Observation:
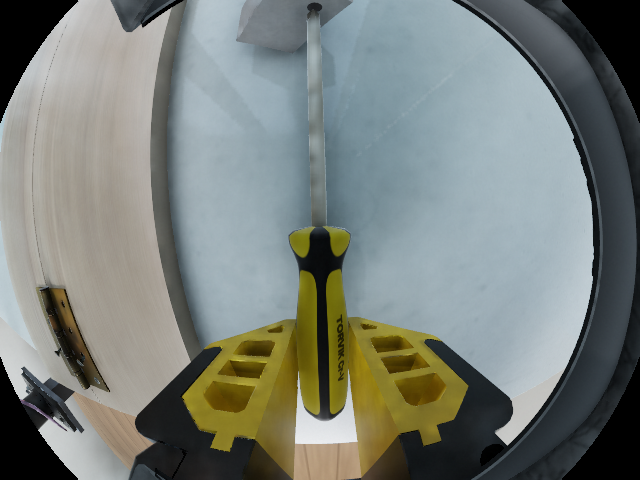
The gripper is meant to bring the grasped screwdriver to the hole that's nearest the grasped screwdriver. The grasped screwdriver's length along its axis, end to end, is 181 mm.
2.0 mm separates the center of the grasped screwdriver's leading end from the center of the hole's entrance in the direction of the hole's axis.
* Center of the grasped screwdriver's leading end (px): (313, 10)
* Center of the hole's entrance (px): (314, 7)
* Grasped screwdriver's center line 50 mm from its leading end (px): (315, 108)
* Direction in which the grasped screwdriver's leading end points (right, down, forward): [-0.03, -0.99, -0.16]
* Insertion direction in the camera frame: [-0.02, -0.99, -0.16]
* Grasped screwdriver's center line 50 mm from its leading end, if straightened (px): (315, 108)
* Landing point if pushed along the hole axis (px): (313, 7)
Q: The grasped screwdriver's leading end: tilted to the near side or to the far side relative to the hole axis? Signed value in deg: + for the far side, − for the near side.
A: 0.0
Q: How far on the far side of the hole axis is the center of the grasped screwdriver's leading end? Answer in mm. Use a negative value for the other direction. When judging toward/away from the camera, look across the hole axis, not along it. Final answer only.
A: 0
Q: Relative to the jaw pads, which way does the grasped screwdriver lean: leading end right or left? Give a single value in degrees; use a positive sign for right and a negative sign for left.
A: 0.3
